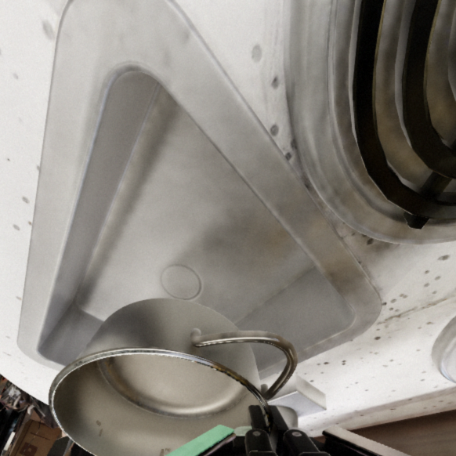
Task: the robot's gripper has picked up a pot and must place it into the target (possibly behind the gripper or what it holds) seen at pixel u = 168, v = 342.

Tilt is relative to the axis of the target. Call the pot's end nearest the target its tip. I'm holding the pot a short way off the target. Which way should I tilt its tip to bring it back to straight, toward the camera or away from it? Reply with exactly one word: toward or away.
toward

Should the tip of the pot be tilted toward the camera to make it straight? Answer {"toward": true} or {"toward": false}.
{"toward": true}

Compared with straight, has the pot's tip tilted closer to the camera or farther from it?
Farther from the camera.

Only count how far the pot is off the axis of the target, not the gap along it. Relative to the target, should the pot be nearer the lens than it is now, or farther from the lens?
Nearer

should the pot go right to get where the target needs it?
no
